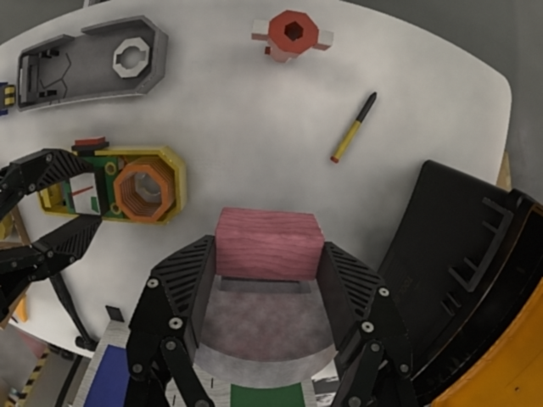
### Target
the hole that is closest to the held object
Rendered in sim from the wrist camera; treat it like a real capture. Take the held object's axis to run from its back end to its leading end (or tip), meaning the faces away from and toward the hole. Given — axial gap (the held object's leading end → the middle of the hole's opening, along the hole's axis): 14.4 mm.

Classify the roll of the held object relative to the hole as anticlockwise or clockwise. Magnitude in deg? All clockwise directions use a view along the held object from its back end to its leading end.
clockwise, 2 deg
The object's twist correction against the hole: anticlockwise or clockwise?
The twist correction is anticlockwise.
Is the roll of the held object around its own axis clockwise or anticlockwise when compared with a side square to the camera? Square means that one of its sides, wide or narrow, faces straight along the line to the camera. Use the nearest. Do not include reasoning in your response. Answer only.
anticlockwise
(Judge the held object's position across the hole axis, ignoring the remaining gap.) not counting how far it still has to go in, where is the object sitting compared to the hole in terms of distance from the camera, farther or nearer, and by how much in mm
nearer, 3.9 mm
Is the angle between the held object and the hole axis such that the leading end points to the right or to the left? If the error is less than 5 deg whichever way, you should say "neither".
neither
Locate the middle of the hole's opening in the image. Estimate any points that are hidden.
(263, 276)
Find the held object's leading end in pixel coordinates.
(265, 264)
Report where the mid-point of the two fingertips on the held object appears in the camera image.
(267, 249)
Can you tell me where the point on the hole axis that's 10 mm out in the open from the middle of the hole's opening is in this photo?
(265, 266)
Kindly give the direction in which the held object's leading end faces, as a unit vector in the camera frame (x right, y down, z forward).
[-0.10, 0.92, 0.38]
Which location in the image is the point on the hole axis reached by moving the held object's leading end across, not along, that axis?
(265, 261)
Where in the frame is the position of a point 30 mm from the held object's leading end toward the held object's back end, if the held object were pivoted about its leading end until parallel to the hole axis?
(269, 226)
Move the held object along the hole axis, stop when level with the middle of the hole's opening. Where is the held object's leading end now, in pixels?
(263, 280)
